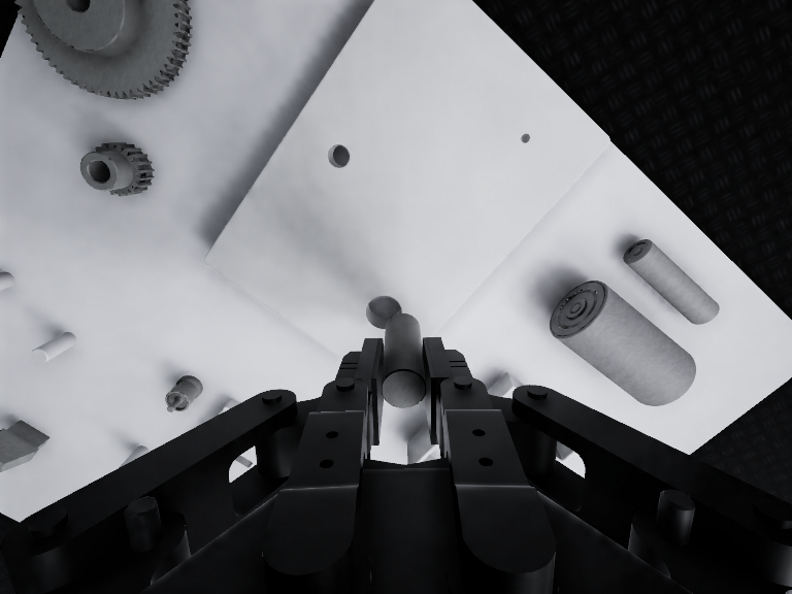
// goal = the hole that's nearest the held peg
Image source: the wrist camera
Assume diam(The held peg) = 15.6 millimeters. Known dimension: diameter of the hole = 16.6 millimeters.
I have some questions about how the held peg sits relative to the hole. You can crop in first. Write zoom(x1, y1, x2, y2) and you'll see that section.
zoom(340, 270, 460, 390)
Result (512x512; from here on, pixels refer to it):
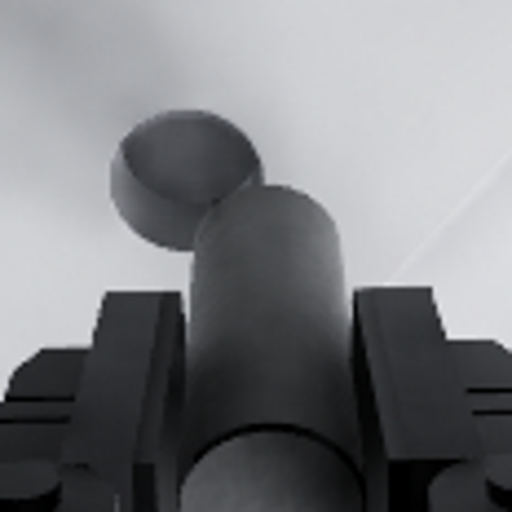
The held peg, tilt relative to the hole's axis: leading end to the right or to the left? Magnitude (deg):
0 deg
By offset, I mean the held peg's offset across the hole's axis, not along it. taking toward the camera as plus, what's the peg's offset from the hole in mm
-3.0 mm
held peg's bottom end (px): [267, 250]
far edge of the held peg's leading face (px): [262, 317]
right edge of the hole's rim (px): [263, 186]
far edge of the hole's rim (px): [182, 252]
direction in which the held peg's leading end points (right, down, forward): [0.01, -0.35, 0.94]
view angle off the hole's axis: 23 deg
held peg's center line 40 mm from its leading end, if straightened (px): [266, 450]
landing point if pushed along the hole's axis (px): [267, 212]
